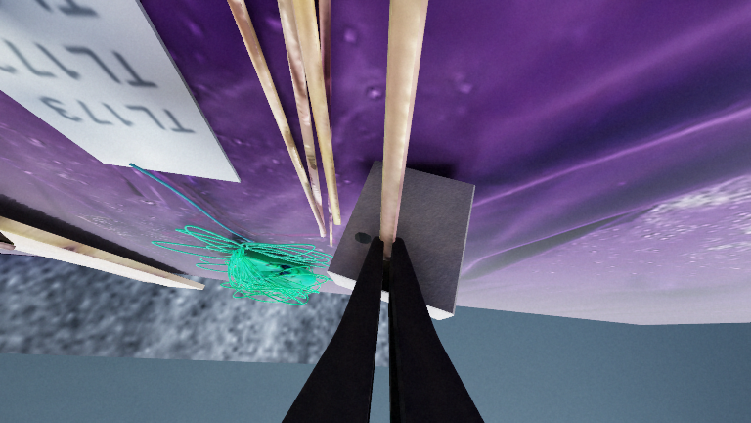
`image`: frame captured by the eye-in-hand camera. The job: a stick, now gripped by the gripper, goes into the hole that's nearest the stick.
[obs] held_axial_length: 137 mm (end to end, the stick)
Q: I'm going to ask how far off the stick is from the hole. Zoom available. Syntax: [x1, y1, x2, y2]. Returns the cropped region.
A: [340, 220, 450, 330]
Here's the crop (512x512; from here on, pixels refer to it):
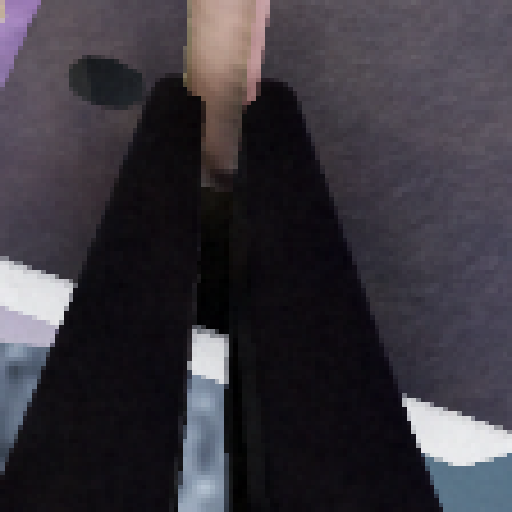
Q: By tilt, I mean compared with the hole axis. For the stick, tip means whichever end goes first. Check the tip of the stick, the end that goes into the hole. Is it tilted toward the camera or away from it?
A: Toward the camera
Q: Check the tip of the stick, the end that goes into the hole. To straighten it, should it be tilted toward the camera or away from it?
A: Away from it
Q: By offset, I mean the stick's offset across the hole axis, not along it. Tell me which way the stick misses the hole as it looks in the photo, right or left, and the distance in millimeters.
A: Right, 8.2 millimeters
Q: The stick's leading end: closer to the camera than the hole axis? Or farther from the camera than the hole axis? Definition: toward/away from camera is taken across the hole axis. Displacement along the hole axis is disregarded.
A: Closer
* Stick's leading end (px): (213, 172)
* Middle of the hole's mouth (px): (105, 82)
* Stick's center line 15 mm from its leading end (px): (220, 91)
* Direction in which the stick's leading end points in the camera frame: [0.01, 0.52, 0.85]
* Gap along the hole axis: 1.0 mm
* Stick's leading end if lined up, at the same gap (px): (105, 77)
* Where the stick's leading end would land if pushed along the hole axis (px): (212, 176)
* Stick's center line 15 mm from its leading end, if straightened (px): (218, 105)
